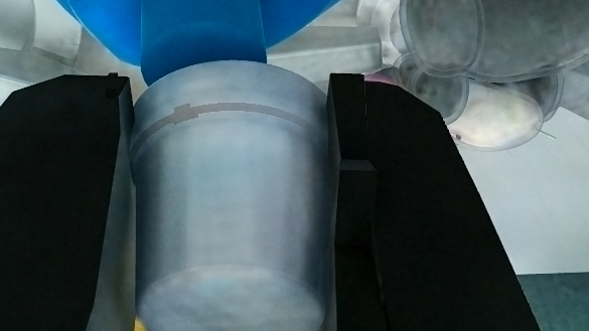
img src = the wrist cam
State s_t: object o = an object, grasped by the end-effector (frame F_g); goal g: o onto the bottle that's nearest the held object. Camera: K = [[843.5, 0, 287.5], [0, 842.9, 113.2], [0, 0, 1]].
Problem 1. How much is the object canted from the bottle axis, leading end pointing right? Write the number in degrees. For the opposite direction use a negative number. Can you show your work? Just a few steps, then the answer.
Leading end at (235, 131)
20 mm back along its center line: (231, 283)
If it were straight, that would be at (247, 282)
The difference has a component of 15.0 px left
At about 9.83 px/mm, that's 15.0 / 9.83 = 1.5 mm
Its back end leans asin(1.5 / 20) = 4° that way, so its leading end points right
So: +4
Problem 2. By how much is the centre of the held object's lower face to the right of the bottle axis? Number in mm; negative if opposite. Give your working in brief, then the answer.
Leading end at (235, 131), bottle at (204, 69)
Gap along the axis ≈ 8.5 mm
Pushed straight on, it lands at (232, 78)
Its miss has a component of 27.2 px right
Scale that way ≈ 8.17 px/mm
Offset = 27.2 / 8.17 = 3.3 mm
So: +3.3
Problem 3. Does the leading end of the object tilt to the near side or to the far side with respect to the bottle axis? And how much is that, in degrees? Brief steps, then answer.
If it were straight, the object would be seen about 51° from end-on
It's seen about 51° from end-on
Its back end leans 51 - 51 = 0°
So: 0°
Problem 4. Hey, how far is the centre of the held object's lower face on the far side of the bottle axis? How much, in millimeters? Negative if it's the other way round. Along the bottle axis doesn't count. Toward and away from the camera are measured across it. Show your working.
Leading end at (235, 131), bottle at (204, 69)
Gap along the axis ≈ 8.5 mm
Pushed straight on, it lands at (232, 78)
Its miss has a component of 10.2 px to the far side
Scale that way ≈ 5.58 px/mm
Offset = 10.2 / 5.58 = 1.8 mm
So: +1.8
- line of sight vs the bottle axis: 46°
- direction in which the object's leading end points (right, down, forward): [-0.02, -0.76, 0.65]
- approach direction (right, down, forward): [-0.10, -0.76, 0.64]
